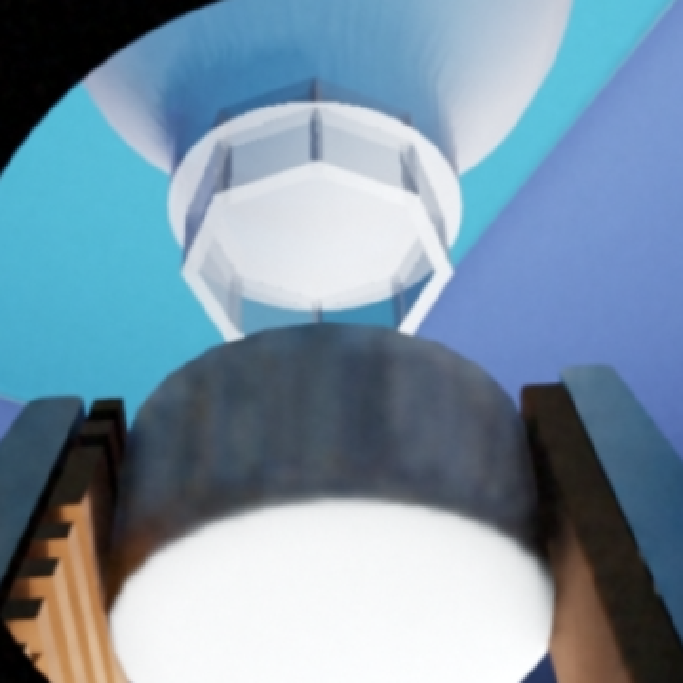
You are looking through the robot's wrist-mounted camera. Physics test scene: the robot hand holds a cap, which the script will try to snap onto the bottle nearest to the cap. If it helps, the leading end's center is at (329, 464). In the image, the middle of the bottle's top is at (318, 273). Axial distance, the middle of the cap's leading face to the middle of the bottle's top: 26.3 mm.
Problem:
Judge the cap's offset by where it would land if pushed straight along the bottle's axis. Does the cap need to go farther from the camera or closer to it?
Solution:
Farther from the camera, by 5.2 mm.

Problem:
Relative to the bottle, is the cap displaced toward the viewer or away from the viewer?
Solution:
Toward the viewer

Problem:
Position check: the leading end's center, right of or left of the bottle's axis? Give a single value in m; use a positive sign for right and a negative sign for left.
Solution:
+0.0005

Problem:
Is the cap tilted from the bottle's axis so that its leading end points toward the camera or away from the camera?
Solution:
Away

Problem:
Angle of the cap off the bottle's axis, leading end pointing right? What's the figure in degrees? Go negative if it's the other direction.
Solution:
-0.1

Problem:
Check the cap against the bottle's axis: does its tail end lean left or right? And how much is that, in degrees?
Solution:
Right, 0.1 degrees
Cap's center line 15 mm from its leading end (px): (334, 632)
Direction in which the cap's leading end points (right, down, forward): [-0.08, -0.75, 0.65]
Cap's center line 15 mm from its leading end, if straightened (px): (334, 639)
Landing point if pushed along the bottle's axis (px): (322, 229)
